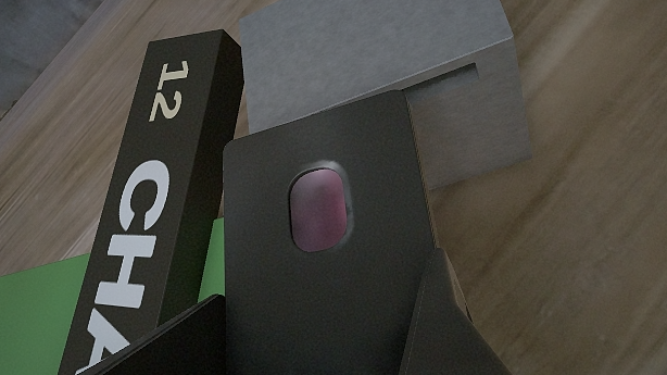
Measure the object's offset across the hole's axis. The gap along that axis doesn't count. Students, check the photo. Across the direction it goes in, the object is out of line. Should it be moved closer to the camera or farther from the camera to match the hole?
Farther

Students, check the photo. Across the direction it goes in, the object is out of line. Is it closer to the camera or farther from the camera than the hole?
Closer

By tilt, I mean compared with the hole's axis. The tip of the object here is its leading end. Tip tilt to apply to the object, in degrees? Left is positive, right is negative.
+3.1°

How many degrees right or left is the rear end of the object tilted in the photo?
3.1° left.

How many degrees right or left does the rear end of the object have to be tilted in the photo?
3.1° right.

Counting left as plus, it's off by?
25.5 mm

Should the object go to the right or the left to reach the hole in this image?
The right

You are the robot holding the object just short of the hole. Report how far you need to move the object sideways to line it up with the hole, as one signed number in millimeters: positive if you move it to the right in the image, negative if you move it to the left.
+25.5 mm
